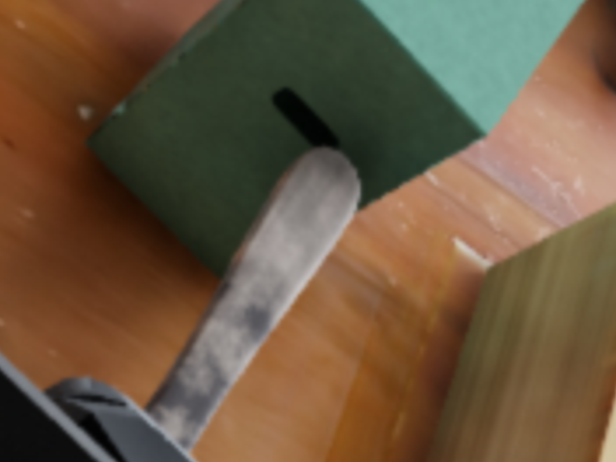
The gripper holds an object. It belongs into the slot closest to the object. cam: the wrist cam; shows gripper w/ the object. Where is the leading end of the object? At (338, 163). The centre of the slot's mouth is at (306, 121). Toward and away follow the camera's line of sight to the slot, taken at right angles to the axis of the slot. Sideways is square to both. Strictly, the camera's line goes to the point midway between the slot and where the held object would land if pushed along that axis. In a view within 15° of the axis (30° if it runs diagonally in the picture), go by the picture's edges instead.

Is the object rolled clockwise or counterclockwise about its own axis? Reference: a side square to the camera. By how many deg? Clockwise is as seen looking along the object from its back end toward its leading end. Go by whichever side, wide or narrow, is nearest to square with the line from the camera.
16° clockwise
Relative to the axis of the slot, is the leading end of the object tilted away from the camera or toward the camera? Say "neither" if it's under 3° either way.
away
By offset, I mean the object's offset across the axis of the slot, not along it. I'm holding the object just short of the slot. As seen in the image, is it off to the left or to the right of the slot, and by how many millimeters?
To the right, 9.1 mm
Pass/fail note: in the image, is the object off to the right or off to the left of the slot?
Off to the right
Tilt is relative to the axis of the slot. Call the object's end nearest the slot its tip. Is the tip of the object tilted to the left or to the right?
The tip is tilted to the left.
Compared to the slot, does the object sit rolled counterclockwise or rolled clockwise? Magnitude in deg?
1° counterclockwise
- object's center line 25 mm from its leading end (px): (289, 239)
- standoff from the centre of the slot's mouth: 3.2 mm
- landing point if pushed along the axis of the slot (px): (347, 152)
